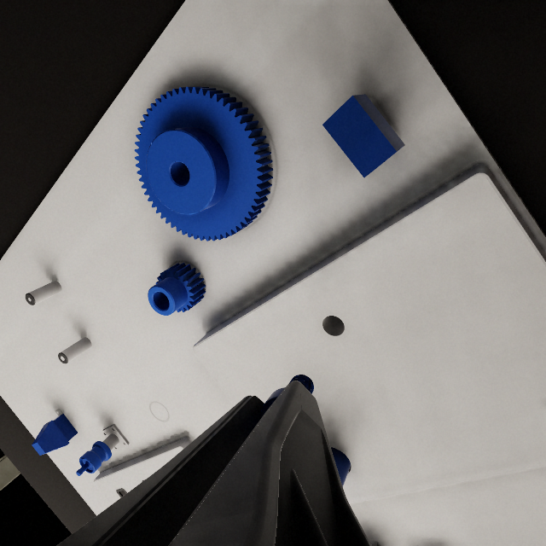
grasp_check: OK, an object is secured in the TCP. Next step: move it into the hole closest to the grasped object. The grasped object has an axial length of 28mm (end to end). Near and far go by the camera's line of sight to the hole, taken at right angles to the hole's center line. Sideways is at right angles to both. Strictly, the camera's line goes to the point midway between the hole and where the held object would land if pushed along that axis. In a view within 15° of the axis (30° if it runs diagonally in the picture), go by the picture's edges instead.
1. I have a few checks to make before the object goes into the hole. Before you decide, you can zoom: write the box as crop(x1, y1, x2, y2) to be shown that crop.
crop(250, 280, 380, 410)
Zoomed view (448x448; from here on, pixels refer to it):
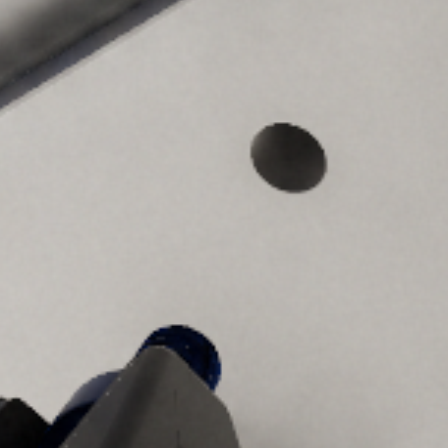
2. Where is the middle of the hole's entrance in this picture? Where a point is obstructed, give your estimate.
(287, 158)
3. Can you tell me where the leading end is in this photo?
(179, 364)
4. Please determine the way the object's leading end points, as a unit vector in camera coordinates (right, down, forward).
[0.25, -0.07, 0.96]
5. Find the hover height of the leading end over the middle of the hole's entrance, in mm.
35.9 mm
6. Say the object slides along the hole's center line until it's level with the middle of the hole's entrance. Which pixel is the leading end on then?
(290, 183)
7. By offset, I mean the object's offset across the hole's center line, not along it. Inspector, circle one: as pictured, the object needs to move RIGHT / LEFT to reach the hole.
Left
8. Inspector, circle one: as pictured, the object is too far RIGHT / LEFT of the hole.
Right
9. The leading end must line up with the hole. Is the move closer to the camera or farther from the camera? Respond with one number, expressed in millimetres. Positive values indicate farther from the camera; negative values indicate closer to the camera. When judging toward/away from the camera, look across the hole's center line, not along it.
-2.9
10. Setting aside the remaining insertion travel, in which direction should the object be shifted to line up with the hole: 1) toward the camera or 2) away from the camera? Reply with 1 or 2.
1
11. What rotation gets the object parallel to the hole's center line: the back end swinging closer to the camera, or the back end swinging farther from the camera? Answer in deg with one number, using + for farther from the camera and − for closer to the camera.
+22
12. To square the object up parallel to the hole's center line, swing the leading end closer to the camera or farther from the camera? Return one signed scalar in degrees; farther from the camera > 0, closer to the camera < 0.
-22
